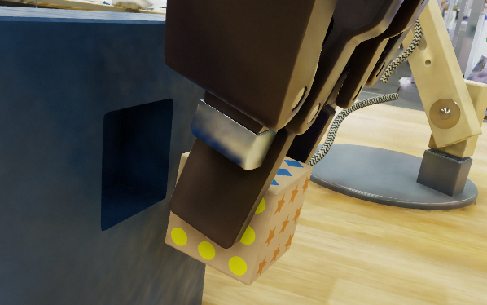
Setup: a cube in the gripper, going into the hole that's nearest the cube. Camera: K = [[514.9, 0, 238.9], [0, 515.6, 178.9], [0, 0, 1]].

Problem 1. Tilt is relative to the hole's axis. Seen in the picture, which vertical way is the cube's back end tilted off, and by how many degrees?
Down, 8°

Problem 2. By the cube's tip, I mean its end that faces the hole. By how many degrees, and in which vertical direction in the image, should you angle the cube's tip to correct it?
8° down

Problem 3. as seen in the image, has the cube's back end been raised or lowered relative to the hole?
it's been lowered.

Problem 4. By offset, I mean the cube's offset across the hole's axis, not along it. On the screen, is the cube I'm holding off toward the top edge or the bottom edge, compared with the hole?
bottom

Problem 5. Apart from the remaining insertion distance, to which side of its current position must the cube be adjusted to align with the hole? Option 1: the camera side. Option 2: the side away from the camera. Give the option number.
1

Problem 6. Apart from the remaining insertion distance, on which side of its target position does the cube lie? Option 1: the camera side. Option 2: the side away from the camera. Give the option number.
2

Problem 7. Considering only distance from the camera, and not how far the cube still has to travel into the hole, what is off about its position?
It is too far from the camera
